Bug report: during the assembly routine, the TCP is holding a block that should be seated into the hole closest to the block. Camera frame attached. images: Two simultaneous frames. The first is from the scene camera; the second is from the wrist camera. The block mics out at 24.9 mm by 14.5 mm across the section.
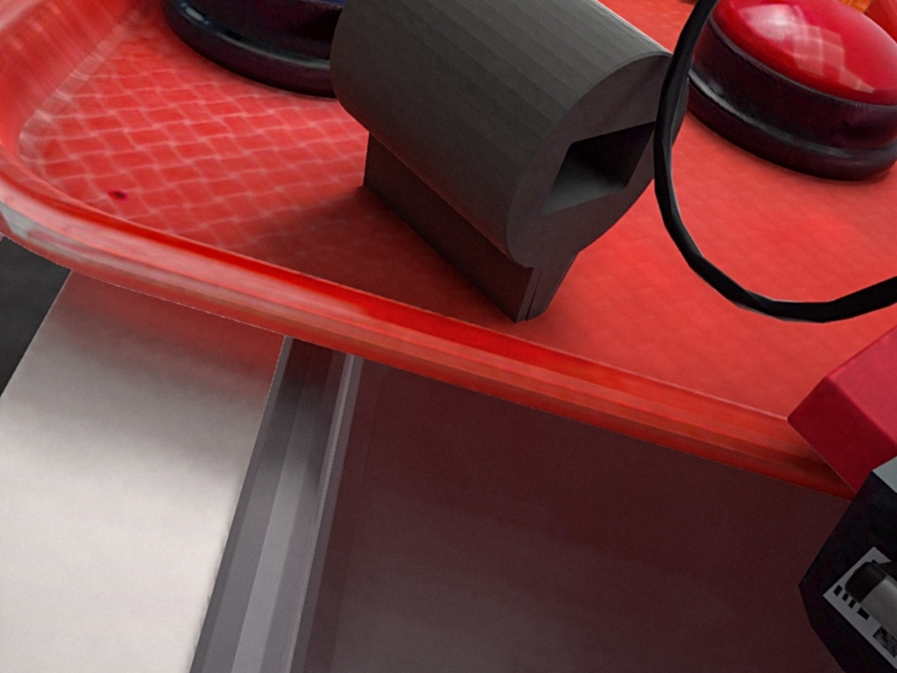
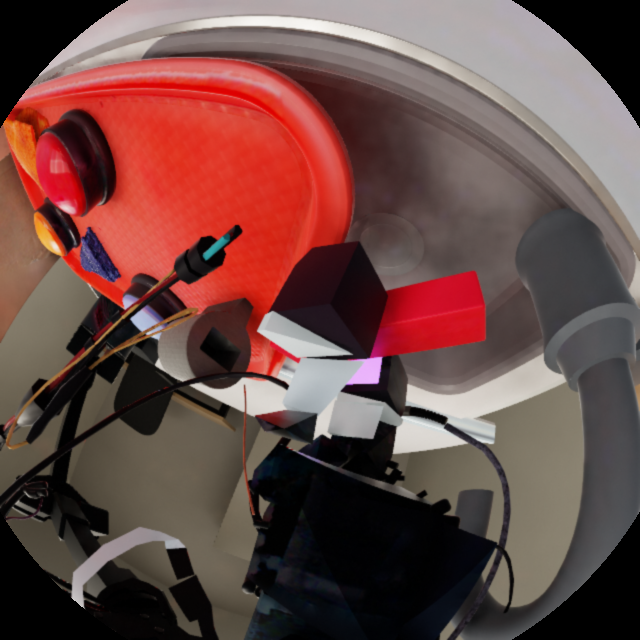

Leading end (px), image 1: [844, 368]
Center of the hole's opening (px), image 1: [600, 167]
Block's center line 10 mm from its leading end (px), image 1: [887, 410]
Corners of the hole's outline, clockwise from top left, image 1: [570, 142], [658, 119], [625, 189], [539, 216]
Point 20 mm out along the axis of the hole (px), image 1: [674, 226]
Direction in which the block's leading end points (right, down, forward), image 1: [-0.61, -0.71, 0.35]
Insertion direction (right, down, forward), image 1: [-0.64, -0.63, 0.44]
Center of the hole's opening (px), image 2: [221, 349]
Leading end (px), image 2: [289, 343]
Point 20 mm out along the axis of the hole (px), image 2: [239, 349]
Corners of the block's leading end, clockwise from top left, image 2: [274, 317], [306, 340], [302, 366], [268, 346]
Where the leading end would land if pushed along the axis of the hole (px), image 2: [220, 345]
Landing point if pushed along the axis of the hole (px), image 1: [602, 174]
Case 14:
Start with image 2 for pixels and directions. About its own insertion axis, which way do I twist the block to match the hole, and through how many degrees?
Clockwise, through 10.9 degrees.
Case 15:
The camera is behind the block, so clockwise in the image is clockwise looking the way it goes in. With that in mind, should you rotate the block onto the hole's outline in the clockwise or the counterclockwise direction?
Rotate it in the clockwise direction.
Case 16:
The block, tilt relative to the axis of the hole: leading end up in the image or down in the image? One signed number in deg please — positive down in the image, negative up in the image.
5.8
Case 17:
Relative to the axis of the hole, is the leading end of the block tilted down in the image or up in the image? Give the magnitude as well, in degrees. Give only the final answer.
Down, 5.8°
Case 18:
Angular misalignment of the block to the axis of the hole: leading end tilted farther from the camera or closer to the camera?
Closer
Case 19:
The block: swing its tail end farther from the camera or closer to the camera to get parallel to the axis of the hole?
Closer
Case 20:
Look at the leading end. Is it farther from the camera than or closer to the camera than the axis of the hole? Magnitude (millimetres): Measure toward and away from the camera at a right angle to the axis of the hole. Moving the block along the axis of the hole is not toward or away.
Closer, 0.5 mm
